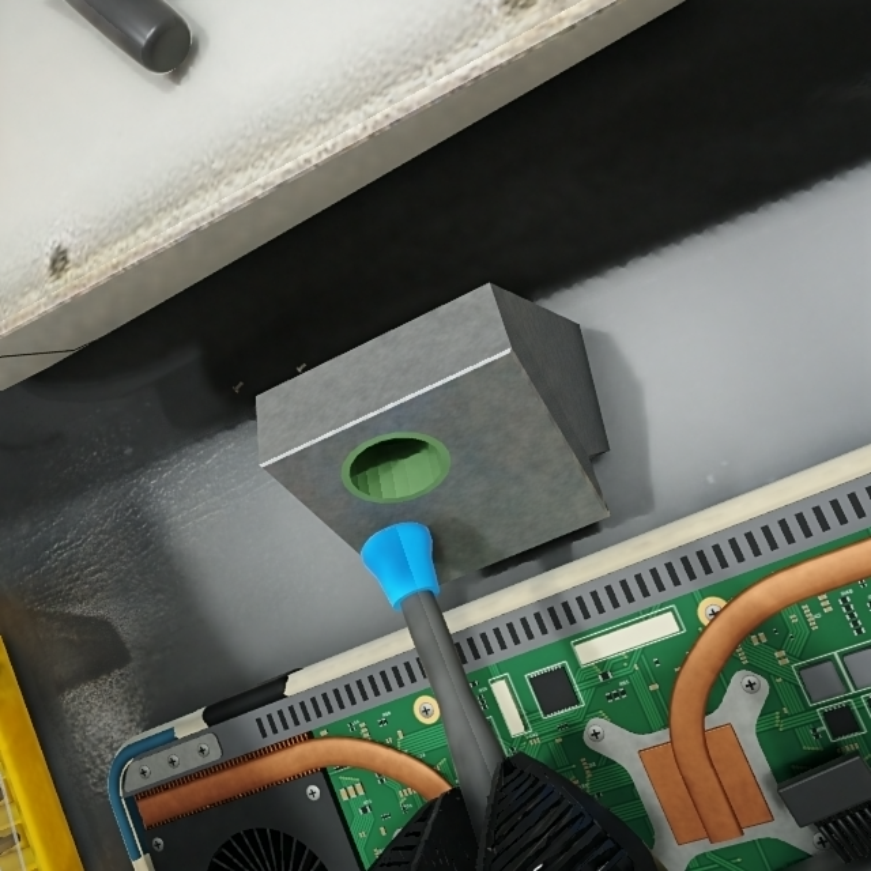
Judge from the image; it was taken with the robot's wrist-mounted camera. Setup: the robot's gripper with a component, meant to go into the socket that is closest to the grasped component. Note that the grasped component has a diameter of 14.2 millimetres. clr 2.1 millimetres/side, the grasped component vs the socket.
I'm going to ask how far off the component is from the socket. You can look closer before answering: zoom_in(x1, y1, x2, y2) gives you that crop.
zoom_in(140, 400, 590, 850)
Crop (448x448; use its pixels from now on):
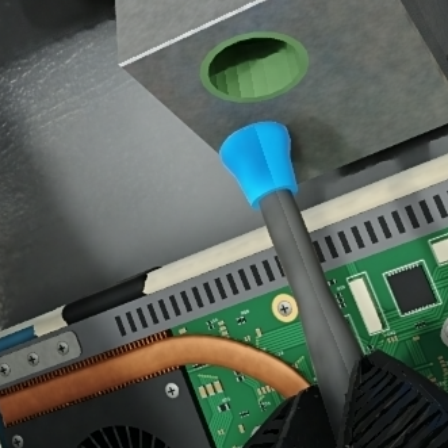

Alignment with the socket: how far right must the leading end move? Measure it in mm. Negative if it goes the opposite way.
3.0

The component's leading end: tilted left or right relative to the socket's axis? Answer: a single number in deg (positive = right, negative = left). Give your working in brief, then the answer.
Leading end at [251, 137]
30 mm back along its center line: [305, 276]
If it were straight, that would be at [274, 275]
The difference has a component of 30.1 px right
At about 5.51 px/mm, that's 30.1 / 5.51 = 5.5 mm
Its rear end leans asin(5.5 / 30) = 11° that way, so its leading end points left
Answer: -11

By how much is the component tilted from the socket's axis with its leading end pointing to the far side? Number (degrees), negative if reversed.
-10

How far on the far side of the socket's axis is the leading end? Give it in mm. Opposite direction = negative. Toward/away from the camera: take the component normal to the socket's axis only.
11.4

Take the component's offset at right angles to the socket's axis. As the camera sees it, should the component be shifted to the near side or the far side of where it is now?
the near side

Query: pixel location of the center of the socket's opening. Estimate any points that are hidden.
[254, 68]

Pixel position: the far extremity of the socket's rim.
[259, 96]

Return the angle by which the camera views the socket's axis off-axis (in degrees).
51 degrees

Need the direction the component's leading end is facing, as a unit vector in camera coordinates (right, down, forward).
[-0.36, -0.80, 0.49]

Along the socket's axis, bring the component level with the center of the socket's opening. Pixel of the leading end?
[246, 105]
